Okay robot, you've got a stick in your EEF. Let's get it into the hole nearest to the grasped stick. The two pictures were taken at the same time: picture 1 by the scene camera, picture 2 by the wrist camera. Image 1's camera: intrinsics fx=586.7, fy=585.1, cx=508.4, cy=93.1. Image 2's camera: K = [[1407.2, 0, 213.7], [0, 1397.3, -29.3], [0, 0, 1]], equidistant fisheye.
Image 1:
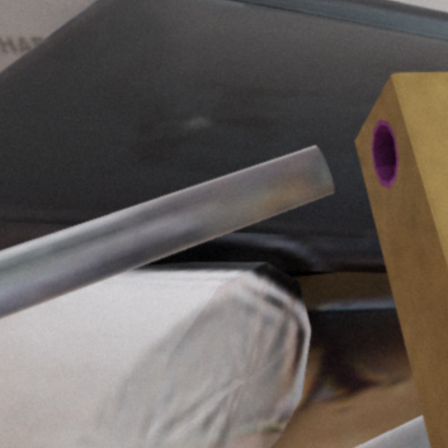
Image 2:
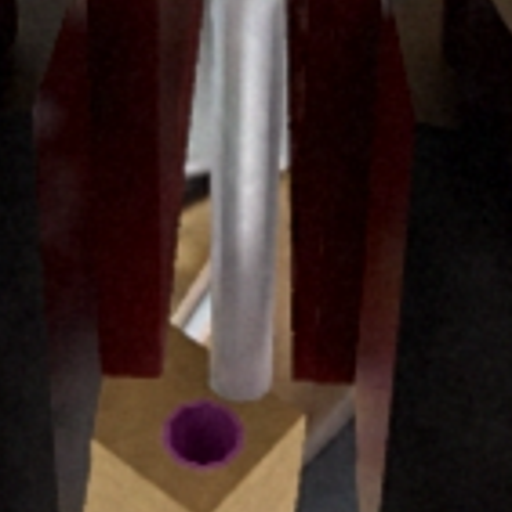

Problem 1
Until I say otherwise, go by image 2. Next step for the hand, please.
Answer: Tilt the stick's tail end 15 degrees toward the viewer, pivoting on its leading end. Shift the stick 4.1 mm to the left and 3.4 mm toward the viewer. Then slide it straight in.
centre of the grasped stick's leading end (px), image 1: x=325, y=168
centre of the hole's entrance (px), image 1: x=384, y=153
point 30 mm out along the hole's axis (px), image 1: x=124, y=180
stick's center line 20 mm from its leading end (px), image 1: x=165, y=226
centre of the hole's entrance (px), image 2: x=203, y=434
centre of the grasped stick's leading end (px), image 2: x=240, y=381
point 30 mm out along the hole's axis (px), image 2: x=203, y=289
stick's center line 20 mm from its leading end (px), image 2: x=244, y=244
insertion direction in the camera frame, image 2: [-0.01, 0.74, 0.67]
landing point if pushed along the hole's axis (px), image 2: x=239, y=410
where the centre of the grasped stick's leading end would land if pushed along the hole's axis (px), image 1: x=371, y=163

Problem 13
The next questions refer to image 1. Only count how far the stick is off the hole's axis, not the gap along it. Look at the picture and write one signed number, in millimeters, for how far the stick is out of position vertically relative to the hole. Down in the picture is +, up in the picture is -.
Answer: +1.2 mm

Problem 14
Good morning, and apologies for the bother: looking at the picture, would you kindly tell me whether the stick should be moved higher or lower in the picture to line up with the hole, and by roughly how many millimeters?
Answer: Higher, by 1.2 mm
